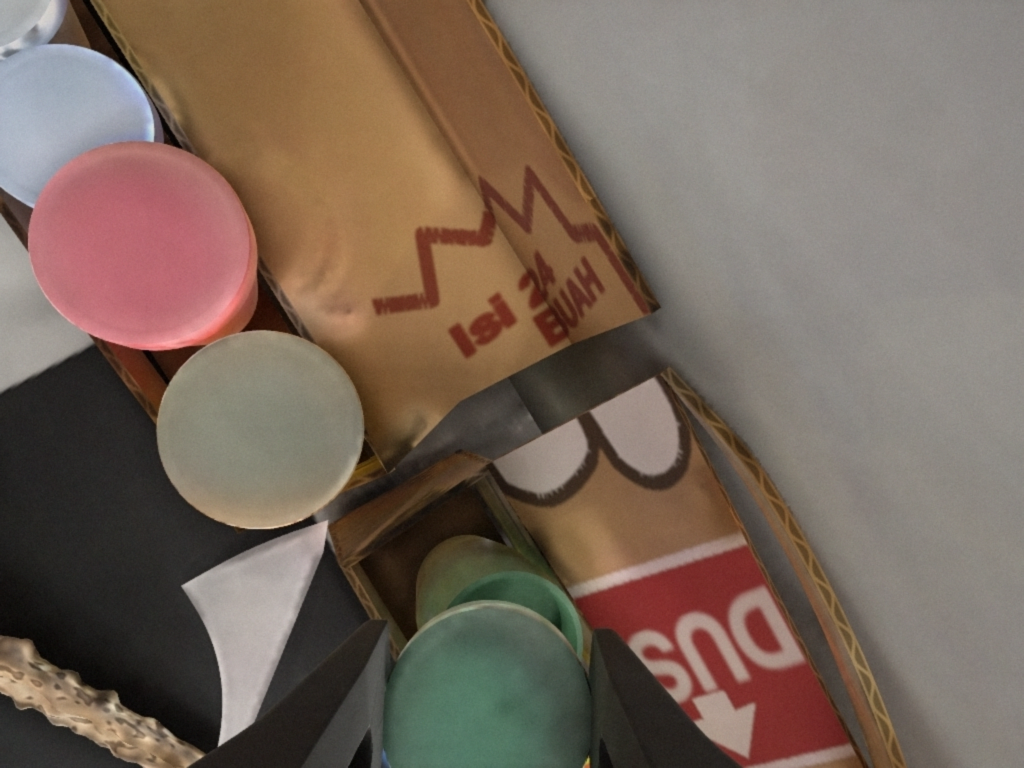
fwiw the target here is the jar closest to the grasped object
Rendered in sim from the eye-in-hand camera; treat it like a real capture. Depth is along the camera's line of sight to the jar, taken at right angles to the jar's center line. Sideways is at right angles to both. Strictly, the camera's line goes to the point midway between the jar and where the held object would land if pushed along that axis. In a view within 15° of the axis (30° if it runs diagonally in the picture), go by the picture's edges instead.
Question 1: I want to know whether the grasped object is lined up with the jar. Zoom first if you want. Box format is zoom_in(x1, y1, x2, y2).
zoom_in(340, 368, 740, 768)
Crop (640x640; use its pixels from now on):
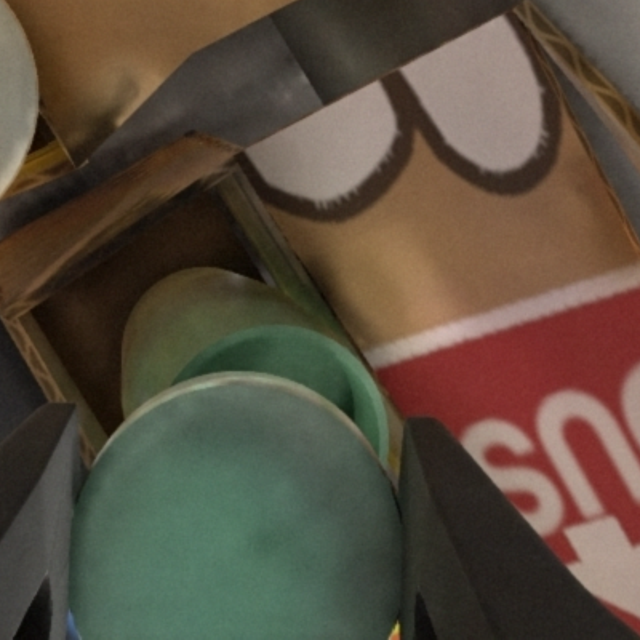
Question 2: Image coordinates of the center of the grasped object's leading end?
(237, 535)
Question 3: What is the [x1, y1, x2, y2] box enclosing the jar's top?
[149, 325, 388, 573]
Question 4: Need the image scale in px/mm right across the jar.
9.9
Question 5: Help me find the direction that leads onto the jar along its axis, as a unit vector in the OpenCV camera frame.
[-0.22, 0.03, 0.98]
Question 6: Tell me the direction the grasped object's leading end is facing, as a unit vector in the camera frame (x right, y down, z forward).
[-0.02, 0.17, 0.99]
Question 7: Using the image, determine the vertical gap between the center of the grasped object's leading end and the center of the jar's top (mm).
7.5 mm
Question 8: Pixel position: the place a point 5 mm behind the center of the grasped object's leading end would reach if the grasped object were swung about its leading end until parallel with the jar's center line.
(247, 556)
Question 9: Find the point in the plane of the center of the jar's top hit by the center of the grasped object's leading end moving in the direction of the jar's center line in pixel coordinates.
(223, 508)
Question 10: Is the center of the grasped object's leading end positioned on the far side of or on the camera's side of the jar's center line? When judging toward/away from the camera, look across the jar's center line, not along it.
Far side
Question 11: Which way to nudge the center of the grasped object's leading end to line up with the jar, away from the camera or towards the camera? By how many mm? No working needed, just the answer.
Towards, 2.4 mm
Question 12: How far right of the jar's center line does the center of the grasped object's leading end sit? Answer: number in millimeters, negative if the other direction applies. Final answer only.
-7.1
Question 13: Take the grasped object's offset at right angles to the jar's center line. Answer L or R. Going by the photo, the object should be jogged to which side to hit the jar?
R
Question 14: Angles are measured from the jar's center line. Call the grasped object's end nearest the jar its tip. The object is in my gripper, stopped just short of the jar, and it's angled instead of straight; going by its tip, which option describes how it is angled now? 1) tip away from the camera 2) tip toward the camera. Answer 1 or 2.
1
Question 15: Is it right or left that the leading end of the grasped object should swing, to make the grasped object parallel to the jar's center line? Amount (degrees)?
Left, 6.0°
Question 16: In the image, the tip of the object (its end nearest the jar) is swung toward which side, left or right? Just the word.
right
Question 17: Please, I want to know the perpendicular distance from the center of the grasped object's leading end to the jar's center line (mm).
7.5 mm
